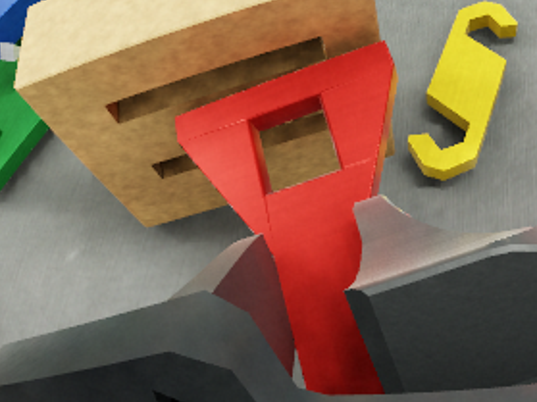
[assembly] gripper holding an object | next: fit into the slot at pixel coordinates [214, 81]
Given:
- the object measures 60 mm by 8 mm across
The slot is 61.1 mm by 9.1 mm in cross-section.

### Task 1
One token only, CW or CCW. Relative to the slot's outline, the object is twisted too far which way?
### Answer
CCW
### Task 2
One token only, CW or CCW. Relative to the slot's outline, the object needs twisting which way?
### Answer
CW
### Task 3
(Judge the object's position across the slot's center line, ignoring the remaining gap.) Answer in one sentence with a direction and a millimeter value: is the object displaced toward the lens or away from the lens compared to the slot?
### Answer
It is displaced 3 mm away from the lens.
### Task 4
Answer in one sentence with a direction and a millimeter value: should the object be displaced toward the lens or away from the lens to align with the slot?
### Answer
It should be displaced 3 mm toward the lens.
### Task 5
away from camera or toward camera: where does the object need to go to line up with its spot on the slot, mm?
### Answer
toward camera, 3 mm
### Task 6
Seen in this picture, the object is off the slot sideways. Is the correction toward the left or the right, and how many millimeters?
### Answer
Toward the left, 17 mm
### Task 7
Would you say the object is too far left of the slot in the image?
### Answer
No
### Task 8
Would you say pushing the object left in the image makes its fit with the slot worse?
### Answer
No
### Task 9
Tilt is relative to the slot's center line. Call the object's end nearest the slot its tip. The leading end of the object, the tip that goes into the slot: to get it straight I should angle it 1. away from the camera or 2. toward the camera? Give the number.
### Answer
1
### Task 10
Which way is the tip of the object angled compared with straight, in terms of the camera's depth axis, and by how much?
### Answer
Toward the camera, 7°
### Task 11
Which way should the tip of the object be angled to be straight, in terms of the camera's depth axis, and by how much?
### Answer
Away from the camera, 7°
